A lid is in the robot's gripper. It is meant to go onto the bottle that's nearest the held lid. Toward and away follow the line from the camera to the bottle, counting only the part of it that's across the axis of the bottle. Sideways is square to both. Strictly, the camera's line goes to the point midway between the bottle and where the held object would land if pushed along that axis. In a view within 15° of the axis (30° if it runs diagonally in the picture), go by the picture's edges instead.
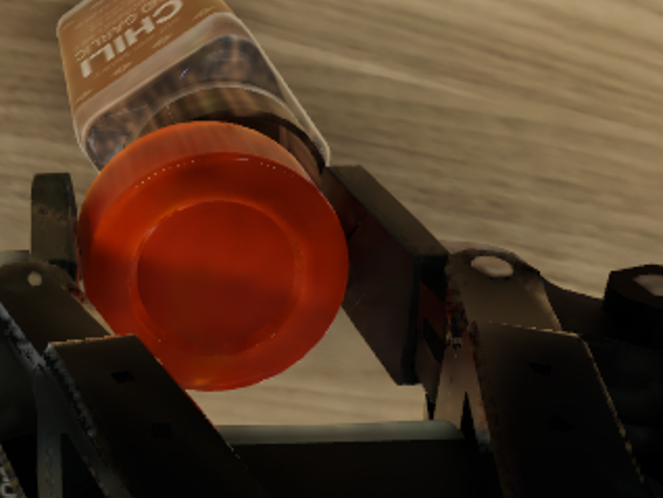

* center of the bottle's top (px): [230, 200]
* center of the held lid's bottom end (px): [198, 237]
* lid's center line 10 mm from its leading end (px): [209, 261]
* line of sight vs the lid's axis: 26.5 degrees
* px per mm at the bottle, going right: 5.4
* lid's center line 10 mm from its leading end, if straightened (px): [210, 267]
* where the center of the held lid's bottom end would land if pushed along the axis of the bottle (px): [189, 215]
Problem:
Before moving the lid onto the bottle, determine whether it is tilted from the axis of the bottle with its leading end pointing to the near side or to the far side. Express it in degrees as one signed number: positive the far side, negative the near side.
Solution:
+5.7
